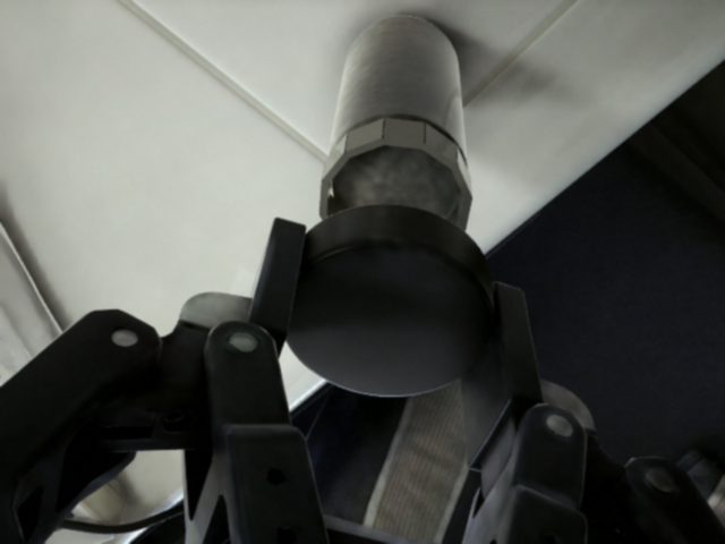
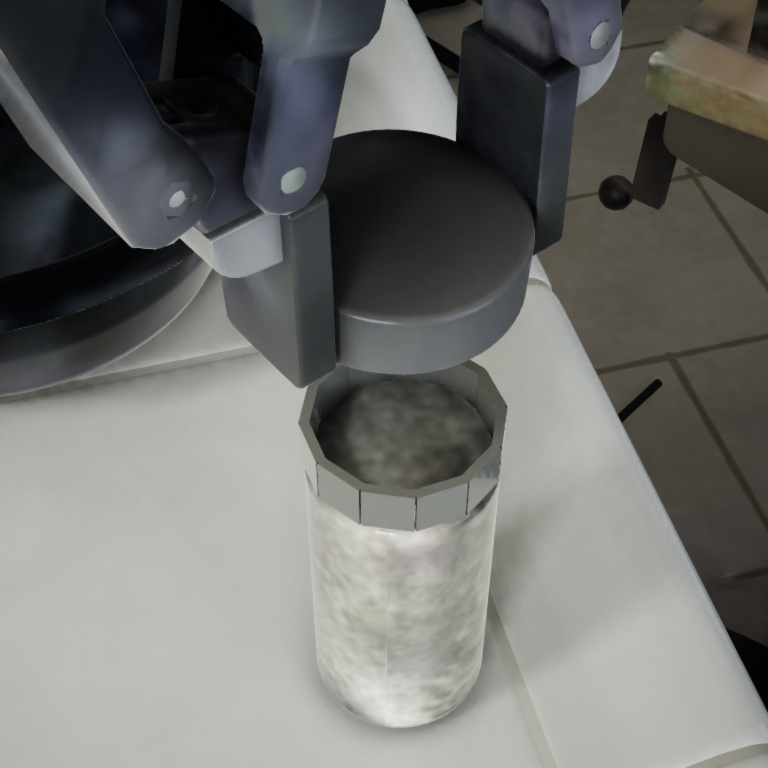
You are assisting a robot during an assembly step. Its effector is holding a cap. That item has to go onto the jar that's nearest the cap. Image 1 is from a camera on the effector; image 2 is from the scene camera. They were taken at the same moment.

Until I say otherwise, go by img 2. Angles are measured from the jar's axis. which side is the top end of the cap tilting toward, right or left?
right
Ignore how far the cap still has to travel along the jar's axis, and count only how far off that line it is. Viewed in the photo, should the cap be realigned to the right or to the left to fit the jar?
Right
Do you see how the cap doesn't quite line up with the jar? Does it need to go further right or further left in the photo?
It needs to go further right.
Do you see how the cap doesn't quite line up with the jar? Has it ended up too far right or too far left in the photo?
It's ended up too far left.
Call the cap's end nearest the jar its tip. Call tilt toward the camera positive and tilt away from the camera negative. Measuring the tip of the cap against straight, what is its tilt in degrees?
-3°
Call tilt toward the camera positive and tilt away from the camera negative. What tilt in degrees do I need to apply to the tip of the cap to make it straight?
+3°
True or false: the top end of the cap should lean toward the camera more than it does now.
False
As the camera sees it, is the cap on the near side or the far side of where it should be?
the far side
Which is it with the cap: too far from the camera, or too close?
Too far from the camera, 1 mm.
